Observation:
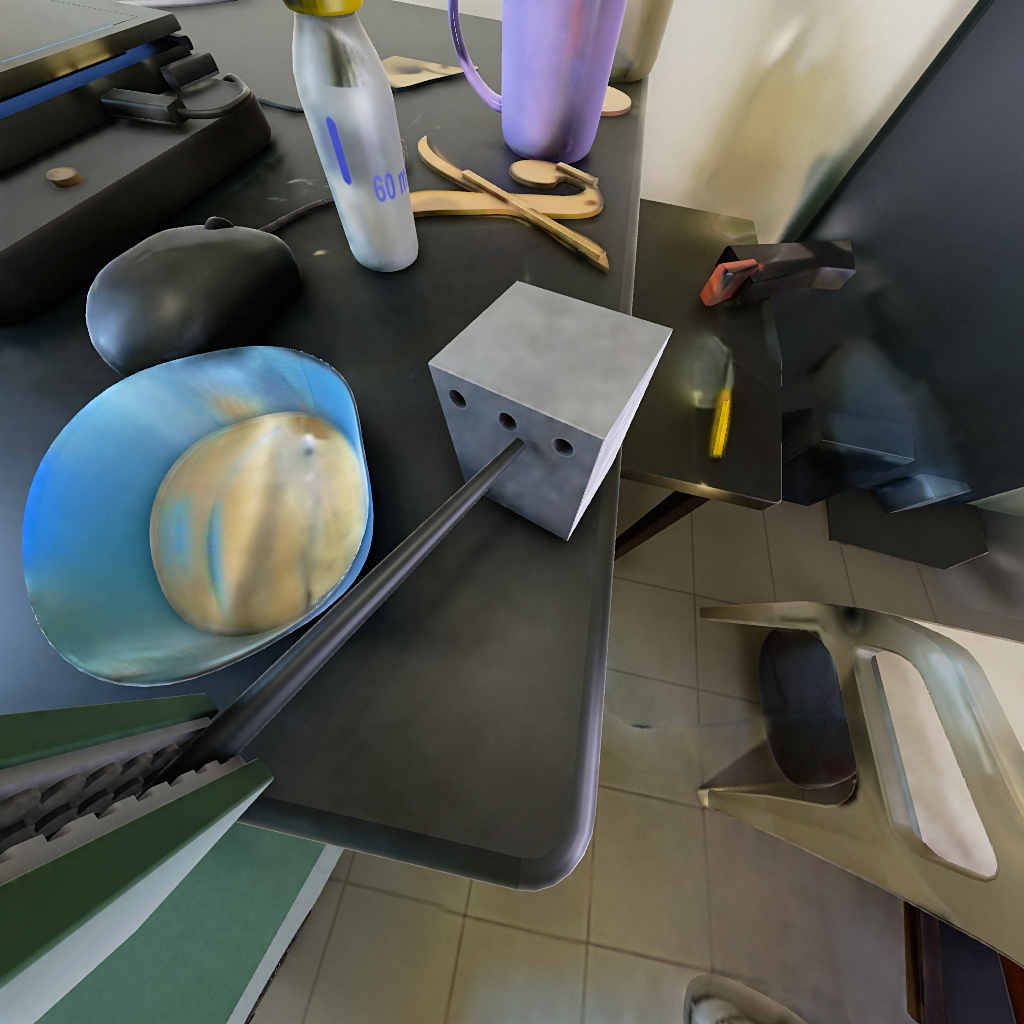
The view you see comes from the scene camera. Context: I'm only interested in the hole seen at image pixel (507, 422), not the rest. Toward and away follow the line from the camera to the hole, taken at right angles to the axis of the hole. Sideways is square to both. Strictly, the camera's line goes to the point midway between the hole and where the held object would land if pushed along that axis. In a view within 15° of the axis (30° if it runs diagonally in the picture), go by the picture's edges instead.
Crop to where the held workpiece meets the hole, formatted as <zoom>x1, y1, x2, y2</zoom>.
<zoom>470, 390, 600, 520</zoom>
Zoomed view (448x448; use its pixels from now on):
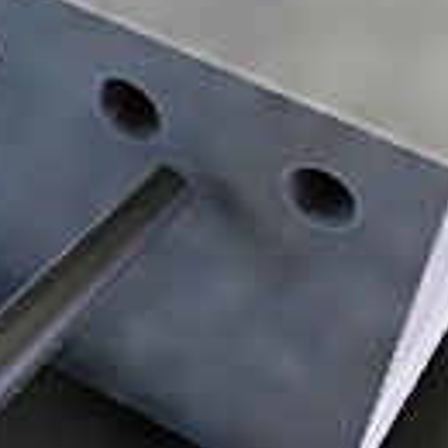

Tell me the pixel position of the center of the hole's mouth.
[128, 110]

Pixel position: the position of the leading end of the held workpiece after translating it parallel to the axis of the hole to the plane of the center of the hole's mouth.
[189, 165]

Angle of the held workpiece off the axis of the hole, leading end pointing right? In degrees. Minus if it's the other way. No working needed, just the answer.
6.5

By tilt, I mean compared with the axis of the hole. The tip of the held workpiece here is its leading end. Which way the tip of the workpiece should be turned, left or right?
It should be turned to the left.

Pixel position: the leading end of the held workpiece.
[180, 177]

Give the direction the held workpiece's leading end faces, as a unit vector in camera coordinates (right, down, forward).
[0.63, -0.70, 0.34]

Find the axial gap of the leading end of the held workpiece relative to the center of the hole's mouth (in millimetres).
1.4

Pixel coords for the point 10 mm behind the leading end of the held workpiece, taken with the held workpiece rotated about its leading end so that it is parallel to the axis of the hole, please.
[110, 270]

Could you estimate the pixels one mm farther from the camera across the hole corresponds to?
7.6
